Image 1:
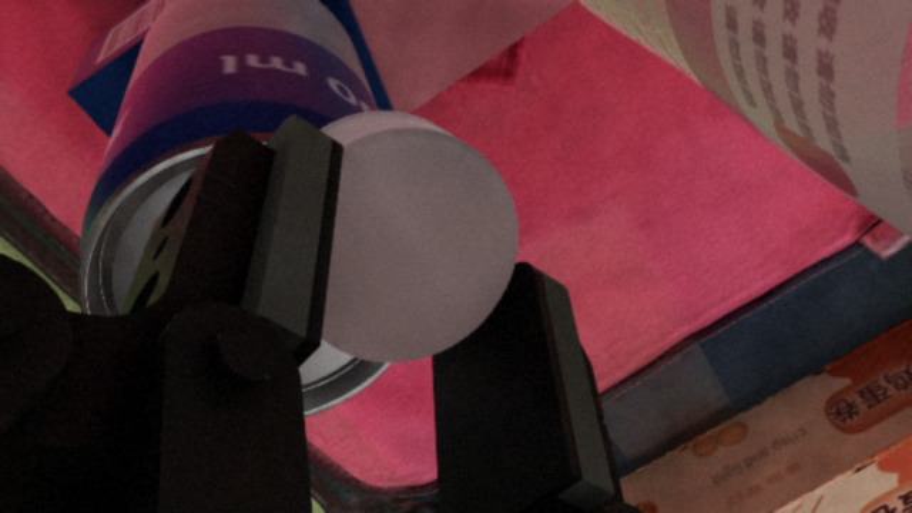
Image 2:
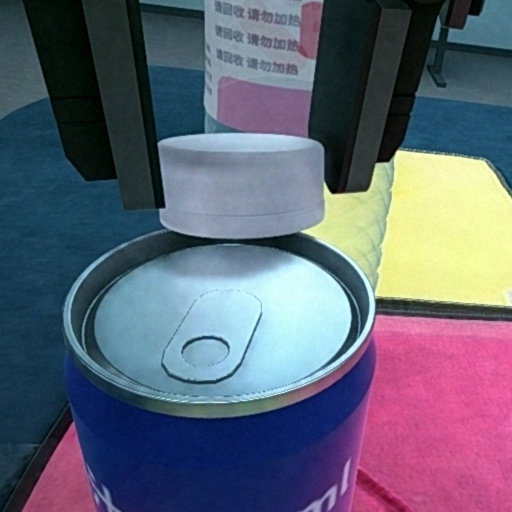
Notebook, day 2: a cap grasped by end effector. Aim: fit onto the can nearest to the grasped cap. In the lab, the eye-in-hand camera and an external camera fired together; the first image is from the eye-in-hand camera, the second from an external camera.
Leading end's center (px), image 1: [378, 221]
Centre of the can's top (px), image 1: [259, 287]
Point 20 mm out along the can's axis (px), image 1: [262, 365]
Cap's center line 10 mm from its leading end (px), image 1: [398, 242]
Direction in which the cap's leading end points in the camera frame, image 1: [-0.35, -0.31, 0.88]
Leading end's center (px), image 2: [245, 215]
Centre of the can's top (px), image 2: [230, 302]
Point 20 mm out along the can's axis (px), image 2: [228, 199]
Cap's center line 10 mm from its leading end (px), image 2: [242, 166]
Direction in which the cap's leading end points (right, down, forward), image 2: [-0.03, 0.94, 0.33]
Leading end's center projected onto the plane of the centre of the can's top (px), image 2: [245, 239]
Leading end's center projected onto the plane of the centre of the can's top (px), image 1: [373, 204]
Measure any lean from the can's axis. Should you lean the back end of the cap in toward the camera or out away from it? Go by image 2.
toward
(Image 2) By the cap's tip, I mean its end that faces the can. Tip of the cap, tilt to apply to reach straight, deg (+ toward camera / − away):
-13.1°
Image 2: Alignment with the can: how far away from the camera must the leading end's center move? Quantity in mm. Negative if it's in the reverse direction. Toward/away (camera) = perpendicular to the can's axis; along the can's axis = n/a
-22.0
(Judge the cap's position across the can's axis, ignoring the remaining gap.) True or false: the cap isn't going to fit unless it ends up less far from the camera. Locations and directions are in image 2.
True
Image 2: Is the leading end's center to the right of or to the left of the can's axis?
Right
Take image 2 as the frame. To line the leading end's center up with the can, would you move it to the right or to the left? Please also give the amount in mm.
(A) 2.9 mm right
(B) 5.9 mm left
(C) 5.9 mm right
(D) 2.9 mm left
D
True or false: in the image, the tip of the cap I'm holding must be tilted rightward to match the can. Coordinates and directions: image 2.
False
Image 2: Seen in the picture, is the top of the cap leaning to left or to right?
left
